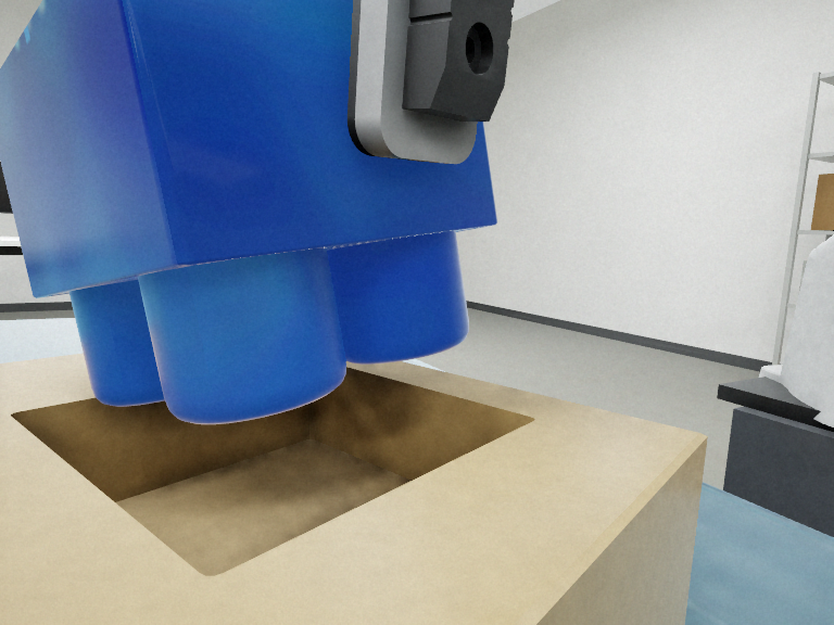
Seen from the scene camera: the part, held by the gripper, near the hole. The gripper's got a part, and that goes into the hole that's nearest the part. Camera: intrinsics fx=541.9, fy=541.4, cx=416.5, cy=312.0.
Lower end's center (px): [290, 369]
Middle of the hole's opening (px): [285, 416]
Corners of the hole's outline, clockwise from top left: [8, 413], [312, 357], [537, 418], [208, 580]
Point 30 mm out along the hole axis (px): [286, 251]
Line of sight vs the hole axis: 71°
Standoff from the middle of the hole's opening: 7 mm
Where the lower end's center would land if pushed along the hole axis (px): [290, 402]
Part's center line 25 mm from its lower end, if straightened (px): [291, 241]
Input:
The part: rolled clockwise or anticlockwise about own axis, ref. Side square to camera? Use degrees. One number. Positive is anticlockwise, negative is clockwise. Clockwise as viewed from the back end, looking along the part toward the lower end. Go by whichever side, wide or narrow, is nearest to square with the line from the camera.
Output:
33
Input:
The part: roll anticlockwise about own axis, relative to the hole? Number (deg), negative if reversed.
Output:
-2
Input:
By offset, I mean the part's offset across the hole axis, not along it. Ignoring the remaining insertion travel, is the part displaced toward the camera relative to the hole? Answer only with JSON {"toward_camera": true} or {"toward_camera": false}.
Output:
{"toward_camera": false}
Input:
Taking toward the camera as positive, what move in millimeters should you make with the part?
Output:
8 mm
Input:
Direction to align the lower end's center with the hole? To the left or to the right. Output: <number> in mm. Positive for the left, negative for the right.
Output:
1
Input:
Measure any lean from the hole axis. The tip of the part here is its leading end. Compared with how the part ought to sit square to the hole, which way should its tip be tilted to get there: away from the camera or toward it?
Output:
Away from the camera
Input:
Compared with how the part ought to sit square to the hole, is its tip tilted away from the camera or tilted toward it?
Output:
Toward it
